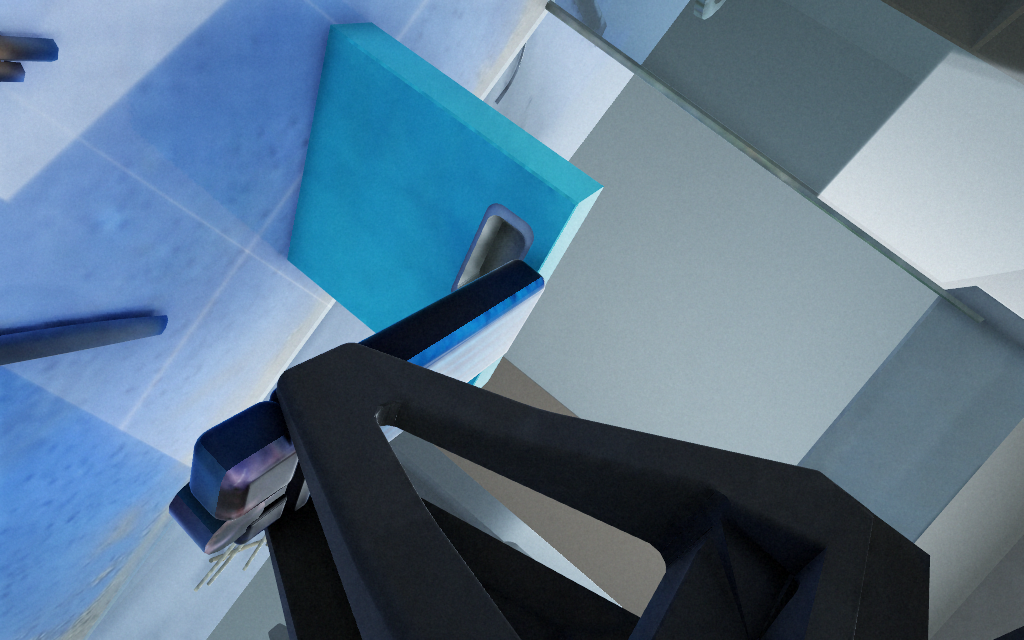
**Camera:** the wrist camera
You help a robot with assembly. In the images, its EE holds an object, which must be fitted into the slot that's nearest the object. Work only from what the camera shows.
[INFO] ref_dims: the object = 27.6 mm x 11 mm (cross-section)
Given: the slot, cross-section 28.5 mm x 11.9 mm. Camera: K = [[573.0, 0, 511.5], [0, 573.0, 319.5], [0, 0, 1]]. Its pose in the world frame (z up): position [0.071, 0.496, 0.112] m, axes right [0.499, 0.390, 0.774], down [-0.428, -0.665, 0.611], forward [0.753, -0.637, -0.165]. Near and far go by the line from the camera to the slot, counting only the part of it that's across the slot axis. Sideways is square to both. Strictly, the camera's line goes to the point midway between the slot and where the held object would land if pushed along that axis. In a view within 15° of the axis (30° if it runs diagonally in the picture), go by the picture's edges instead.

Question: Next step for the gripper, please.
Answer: Swing the object's tail end 4° down in the image, pivoting on its leading end. Shift the object 11.8 mm up in the image and 1.7 mm away from the camera. Then guide it straight in.
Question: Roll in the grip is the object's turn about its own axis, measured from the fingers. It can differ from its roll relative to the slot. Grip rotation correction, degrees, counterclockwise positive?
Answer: +3°
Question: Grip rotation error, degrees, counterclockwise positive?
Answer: -3°
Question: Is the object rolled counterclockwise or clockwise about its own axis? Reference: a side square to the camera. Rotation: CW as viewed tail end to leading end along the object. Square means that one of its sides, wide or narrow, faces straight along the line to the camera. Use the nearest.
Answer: counterclockwise
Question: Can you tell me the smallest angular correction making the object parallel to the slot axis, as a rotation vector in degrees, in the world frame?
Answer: [0, 3, 3]
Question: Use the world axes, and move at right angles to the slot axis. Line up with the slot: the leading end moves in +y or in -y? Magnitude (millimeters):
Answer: +y, 2.3 mm
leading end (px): (513, 305)
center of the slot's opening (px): (489, 266)
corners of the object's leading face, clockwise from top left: (519, 253), (551, 279), (507, 353), (479, 329)
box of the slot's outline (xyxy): [454, 210, 529, 317]
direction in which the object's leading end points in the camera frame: [0.52, -0.36, 0.77]
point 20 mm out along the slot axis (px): (444, 297)
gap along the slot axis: 3.8 mm
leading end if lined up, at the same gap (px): (481, 271)
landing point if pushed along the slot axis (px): (520, 299)
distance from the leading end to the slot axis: 11.9 mm
